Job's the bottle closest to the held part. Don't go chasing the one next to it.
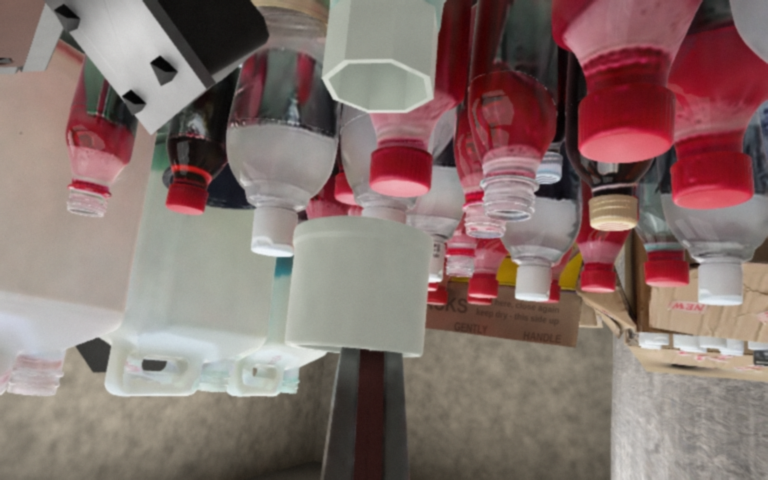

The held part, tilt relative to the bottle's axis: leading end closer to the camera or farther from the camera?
farther
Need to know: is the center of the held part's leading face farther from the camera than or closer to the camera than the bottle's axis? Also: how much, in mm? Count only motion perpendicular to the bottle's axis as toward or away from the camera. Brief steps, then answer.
Leading end at (364, 233), bottle at (378, 88)
Gap along the axis ≈ 32.3 mm
Pushed straight on, it lands at (377, 101)
Its miss has a component of 12.8 px farther from the camera
Scale that way ≈ 2.05 px/mm
Offset = 12.8 / 2.05 = 6.2 mm
Answer: farther, 6.2 mm
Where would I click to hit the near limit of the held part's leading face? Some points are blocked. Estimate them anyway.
(366, 212)
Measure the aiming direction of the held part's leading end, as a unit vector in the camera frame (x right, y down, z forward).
[0.08, -0.96, 0.26]
